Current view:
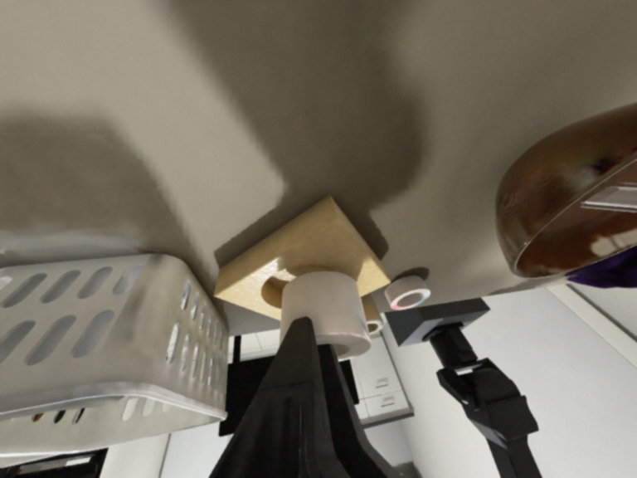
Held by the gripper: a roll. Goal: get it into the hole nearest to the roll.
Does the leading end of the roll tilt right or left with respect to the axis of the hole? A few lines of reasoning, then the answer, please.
Leading end at (320, 293)
30 mm back along its center line: (324, 332)
If it were straight, that would be at (328, 331)
The difference has a component of 4.8 px left
At about 1.45 px/mm, that's 4.8 / 1.45 = 3.3 mm
Its back end leans asin(3.3 / 30) = 6° that way, so its leading end points right
Answer: Right

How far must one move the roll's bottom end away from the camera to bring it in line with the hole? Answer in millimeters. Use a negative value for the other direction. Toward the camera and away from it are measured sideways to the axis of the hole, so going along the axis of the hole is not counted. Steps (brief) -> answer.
Leading end at (320, 293), hole at (303, 290)
Gap along the axis ≈ 3.4 mm
Pushed straight in, it lands at (319, 289)
Its miss has a component of 2.8 px farther from the camera
Scale that way ≈ 0.65 px/mm
Offset = 2.8 / 0.65 = 4.3 mm
Answer: -4.3
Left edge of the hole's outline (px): (262, 298)
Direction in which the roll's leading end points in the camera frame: [-0.07, -0.71, 0.70]
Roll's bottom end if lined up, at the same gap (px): (303, 293)
